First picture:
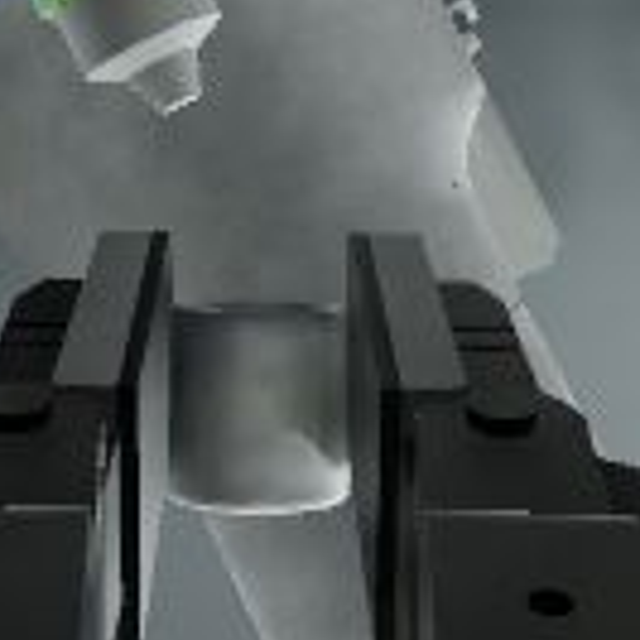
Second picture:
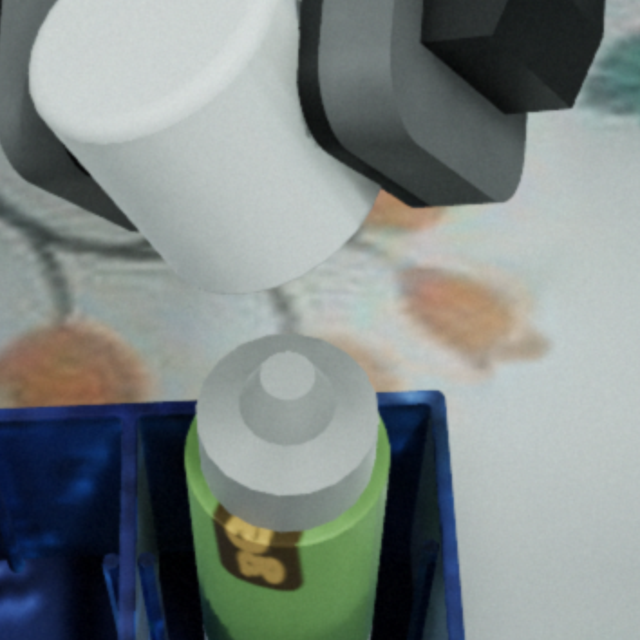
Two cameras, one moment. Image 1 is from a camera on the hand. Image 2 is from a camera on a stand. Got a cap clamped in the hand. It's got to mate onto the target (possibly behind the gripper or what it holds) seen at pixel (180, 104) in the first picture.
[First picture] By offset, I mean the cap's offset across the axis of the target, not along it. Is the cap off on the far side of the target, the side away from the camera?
No
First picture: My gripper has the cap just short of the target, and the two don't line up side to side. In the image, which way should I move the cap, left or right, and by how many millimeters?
Right, 1.8 mm
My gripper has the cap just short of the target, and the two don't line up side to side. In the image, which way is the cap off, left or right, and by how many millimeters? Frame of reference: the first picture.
Left, 1.8 mm
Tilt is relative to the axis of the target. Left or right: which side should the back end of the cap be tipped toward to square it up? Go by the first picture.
Right
